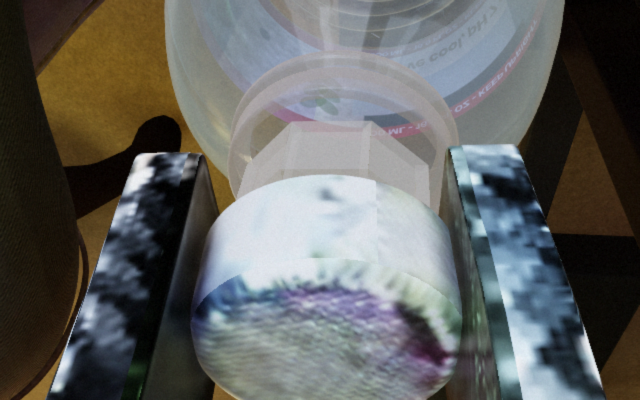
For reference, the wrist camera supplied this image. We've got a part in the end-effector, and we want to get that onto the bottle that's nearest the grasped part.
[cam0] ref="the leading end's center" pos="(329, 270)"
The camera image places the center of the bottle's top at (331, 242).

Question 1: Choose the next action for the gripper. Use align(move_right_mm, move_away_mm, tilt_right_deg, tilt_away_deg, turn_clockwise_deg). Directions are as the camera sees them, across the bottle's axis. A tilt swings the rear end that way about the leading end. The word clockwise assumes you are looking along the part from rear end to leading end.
align(-0.1, -2.6, -4, 2, 0)

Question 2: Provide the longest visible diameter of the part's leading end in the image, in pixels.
255 px

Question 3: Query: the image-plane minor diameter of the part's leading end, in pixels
169 px

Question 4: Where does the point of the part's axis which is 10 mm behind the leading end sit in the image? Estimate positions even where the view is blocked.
(327, 352)

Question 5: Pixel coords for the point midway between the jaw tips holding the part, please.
(330, 220)

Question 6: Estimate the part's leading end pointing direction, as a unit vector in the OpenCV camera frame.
[0.03, -0.67, 0.74]

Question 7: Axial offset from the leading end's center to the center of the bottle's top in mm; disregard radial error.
1.7 mm

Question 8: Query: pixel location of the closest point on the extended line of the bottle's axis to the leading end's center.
(330, 254)

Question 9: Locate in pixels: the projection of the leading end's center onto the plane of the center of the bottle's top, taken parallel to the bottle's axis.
(331, 258)
